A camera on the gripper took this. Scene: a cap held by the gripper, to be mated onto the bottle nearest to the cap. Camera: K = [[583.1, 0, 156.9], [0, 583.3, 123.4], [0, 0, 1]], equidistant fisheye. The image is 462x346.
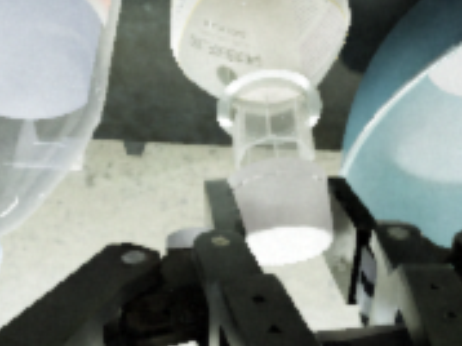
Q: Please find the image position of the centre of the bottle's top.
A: (274, 161)
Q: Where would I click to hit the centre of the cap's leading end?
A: (275, 183)
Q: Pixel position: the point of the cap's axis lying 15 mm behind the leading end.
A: (281, 230)
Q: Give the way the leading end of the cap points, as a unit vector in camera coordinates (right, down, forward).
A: [0.00, -0.82, 0.58]
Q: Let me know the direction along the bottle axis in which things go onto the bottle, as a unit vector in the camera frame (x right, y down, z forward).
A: [0.05, -0.75, 0.66]
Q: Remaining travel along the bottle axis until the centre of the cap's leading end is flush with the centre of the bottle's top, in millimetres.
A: 6.5 mm
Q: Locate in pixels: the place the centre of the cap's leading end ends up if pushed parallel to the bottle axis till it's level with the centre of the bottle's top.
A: (274, 165)
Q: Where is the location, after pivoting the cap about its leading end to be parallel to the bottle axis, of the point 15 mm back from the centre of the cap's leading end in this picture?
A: (279, 228)
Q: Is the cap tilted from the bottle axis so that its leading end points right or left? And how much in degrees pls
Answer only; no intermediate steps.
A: left, 2°
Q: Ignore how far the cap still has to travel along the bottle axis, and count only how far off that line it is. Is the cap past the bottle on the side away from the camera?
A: Yes
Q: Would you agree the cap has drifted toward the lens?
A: No
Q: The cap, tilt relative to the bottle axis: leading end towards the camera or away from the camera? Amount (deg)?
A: towards, 6°
